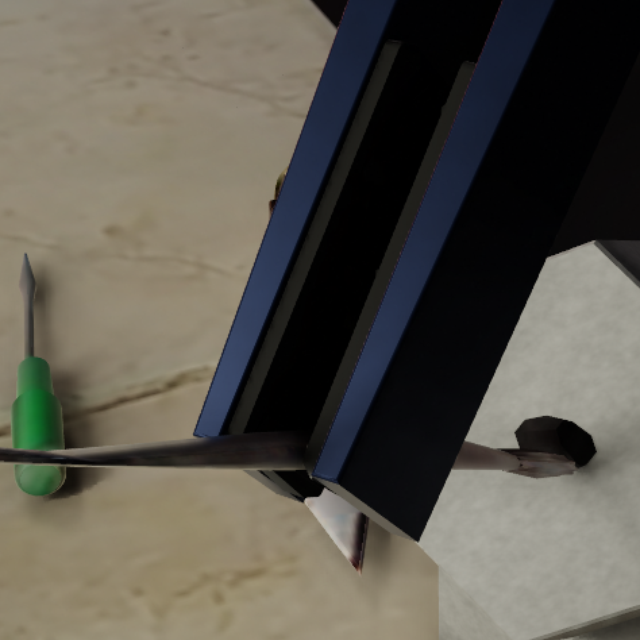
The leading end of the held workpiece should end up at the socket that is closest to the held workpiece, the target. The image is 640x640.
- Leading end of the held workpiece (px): [558, 463]
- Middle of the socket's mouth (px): [554, 445]
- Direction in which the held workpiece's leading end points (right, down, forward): [0.49, 0.01, 0.87]
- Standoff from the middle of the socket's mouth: 1 mm
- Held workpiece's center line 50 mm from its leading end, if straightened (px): [384, 479]
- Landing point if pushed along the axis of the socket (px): [561, 463]

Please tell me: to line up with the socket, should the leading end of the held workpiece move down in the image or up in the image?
Up

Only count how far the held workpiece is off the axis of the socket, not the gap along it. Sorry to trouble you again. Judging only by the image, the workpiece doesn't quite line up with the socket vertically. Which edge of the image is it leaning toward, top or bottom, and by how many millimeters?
Bottom, 2 mm

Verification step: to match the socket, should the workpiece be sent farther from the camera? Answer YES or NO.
YES

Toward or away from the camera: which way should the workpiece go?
Away from the camera

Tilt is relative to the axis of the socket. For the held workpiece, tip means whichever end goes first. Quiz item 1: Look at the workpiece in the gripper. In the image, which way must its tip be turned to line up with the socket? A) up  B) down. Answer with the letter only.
A

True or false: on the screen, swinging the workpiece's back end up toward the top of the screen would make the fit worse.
True

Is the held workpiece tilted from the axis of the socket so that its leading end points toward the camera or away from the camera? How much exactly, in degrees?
Away, 1°
